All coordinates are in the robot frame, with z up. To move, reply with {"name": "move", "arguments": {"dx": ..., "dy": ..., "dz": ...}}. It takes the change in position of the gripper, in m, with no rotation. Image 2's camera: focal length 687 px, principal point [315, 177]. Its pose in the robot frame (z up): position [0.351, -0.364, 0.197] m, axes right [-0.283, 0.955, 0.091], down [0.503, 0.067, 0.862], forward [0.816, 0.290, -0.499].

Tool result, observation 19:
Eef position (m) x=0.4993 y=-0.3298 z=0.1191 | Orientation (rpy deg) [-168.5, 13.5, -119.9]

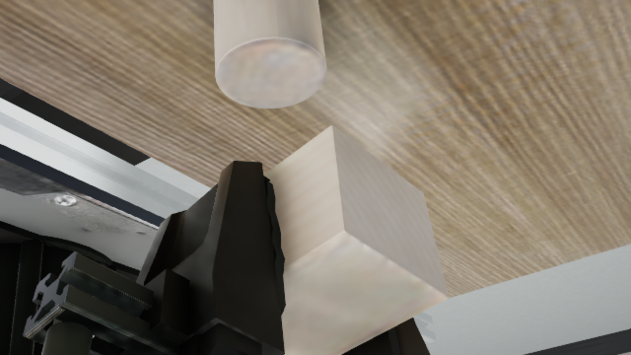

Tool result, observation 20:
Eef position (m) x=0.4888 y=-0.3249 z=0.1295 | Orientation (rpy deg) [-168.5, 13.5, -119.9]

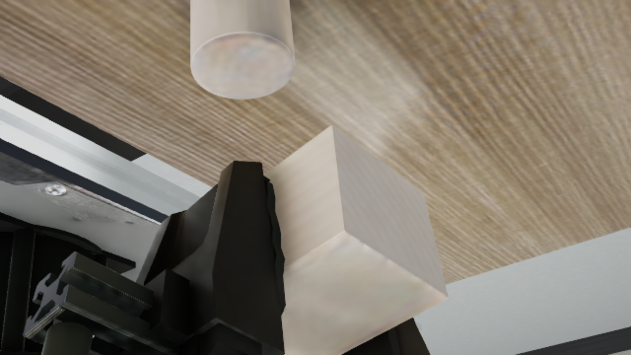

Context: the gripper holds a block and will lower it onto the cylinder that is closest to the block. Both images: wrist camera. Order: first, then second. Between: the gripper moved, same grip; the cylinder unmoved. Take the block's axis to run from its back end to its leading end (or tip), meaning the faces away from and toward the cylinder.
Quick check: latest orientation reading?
[-168.5, 13.5, -119.9]
